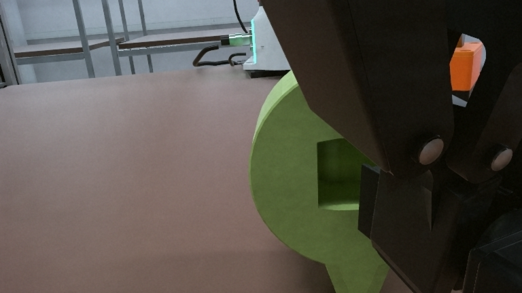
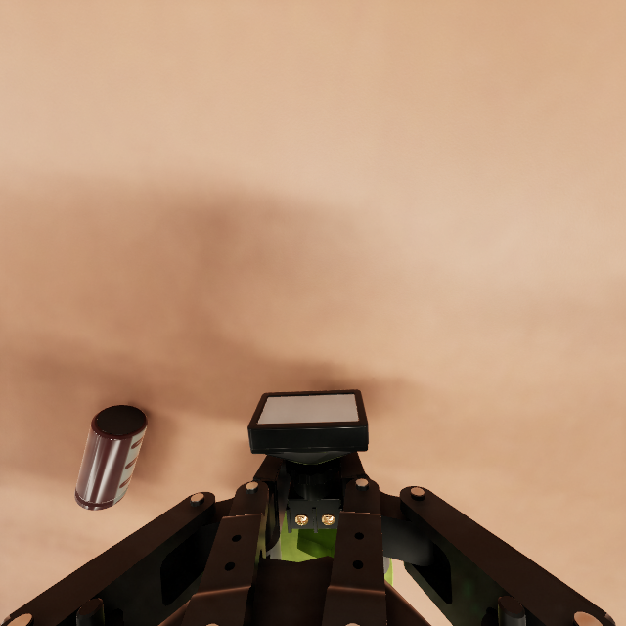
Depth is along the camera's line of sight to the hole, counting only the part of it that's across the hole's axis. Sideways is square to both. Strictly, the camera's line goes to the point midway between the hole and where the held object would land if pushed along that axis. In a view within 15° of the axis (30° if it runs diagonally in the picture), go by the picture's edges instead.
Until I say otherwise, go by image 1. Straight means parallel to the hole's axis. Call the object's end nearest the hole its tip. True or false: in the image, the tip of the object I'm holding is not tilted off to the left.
False
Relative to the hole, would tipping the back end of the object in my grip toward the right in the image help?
No
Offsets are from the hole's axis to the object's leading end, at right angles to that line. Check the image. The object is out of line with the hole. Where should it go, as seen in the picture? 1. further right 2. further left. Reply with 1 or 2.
2
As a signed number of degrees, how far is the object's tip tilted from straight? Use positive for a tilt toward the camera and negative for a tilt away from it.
+16.2°
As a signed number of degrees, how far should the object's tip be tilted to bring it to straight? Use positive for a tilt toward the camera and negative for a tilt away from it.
-16.2°
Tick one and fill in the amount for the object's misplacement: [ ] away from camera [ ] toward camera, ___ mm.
Away from camera, 4.8 mm
